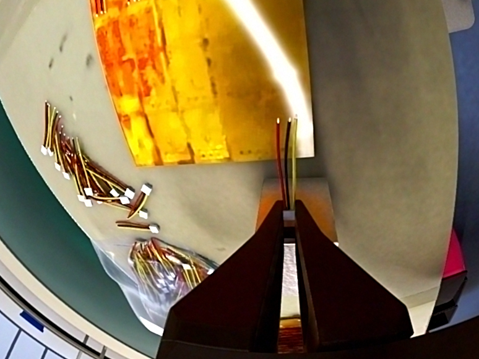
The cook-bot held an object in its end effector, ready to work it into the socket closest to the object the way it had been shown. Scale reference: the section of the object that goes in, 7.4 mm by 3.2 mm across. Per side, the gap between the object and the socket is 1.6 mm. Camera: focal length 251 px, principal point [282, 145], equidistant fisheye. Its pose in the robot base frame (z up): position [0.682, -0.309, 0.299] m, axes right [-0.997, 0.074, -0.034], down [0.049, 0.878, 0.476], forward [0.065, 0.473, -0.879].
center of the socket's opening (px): [290, 232]
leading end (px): [289, 218]
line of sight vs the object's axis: 44°
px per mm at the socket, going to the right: 2.1
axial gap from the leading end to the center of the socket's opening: 0.005 m
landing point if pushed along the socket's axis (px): [289, 226]
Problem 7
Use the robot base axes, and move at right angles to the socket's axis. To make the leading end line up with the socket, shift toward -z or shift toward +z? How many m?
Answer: +z, 0.004 m
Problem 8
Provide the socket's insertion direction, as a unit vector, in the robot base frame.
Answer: [0.03, 1.00, 0.00]
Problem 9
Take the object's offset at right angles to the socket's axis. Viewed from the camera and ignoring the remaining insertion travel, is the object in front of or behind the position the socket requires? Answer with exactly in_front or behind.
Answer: behind
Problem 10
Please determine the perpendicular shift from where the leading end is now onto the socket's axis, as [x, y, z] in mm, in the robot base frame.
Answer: [-0.6, 0.0, 4.0]
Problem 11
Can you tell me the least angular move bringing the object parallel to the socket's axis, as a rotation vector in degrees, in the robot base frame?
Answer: [1, 0, 0]
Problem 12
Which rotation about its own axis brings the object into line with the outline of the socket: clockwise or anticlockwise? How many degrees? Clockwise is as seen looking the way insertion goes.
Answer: 0°
